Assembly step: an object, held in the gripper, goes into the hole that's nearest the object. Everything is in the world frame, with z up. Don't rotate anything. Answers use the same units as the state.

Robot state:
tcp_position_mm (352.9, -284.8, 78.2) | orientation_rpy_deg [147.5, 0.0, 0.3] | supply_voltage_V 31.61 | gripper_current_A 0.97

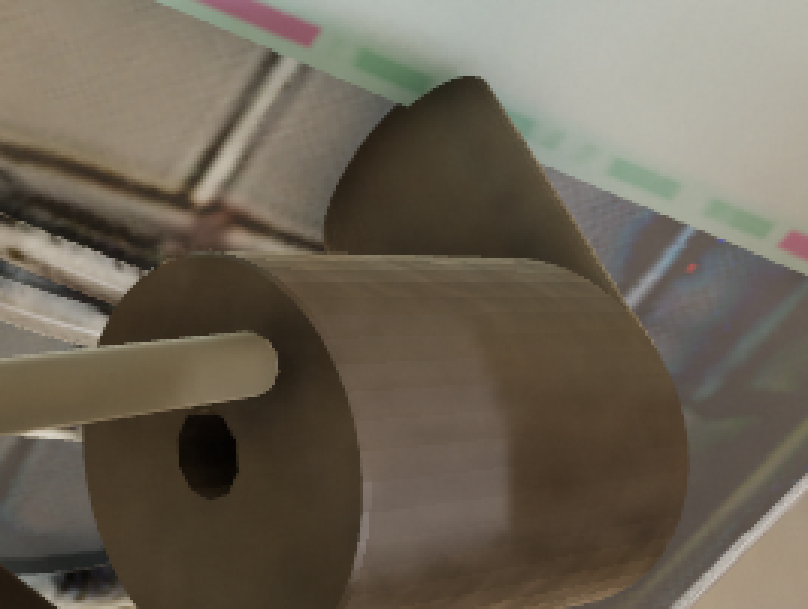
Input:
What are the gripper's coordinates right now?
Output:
(352.9, -284.8, 78.2)

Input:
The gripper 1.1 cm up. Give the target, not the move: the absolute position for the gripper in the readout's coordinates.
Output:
(352.9, -284.8, 89.2)
